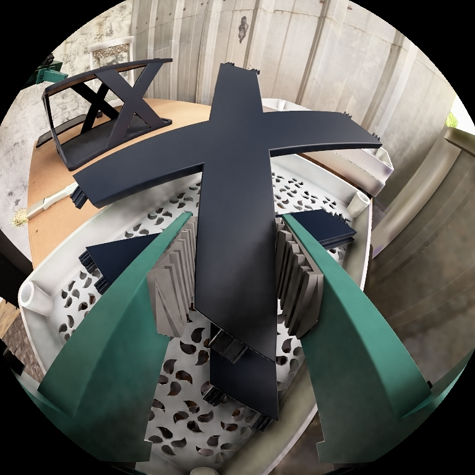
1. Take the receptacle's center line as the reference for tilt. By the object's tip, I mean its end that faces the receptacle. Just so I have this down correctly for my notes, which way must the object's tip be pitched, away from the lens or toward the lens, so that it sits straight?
Toward
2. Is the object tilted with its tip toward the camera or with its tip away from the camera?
It's tilted 24° with its tip away from the camera.
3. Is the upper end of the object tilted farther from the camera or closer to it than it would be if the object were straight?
closer
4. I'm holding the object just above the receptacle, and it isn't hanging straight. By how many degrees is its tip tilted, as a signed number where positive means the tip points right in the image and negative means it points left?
3°
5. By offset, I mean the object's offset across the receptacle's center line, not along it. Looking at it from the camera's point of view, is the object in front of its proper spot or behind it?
behind
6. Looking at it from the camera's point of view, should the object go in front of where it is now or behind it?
front
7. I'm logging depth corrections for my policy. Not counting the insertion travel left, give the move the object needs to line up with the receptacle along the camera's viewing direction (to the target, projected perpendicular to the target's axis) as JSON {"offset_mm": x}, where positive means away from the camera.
{"offset_mm": -28.0}
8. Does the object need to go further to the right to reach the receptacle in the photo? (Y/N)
Y
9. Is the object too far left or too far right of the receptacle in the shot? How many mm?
Left, 9.8 mm
